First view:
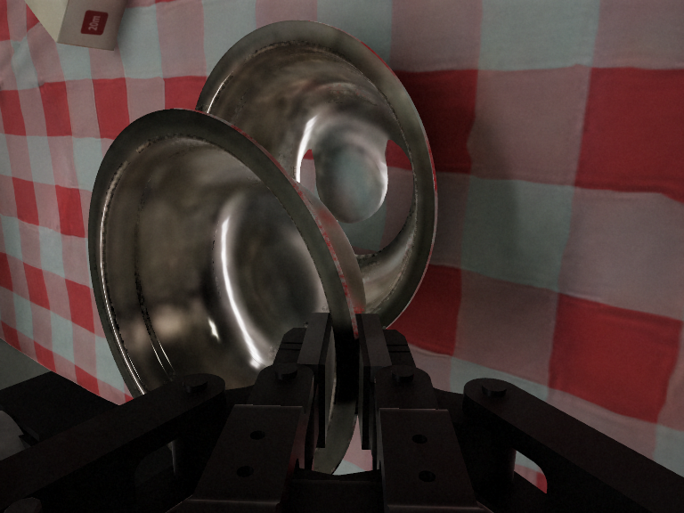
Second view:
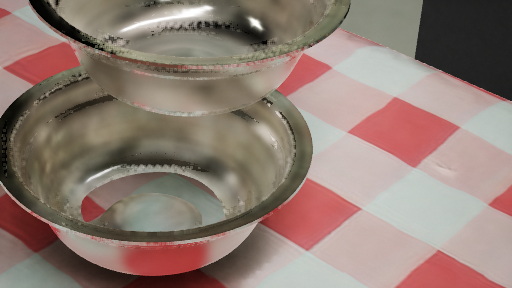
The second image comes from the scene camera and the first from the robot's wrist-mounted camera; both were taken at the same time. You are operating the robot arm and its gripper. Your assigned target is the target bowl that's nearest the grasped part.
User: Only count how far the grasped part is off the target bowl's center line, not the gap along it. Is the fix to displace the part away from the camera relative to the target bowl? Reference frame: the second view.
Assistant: No
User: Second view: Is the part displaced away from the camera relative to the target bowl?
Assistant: Yes
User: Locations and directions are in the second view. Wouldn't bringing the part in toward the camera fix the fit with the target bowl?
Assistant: Yes
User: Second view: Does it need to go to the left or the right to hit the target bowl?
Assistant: left
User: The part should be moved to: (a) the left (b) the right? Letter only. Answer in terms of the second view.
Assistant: a
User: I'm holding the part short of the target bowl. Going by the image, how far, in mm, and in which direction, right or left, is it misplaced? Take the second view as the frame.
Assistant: 14.4 mm, right
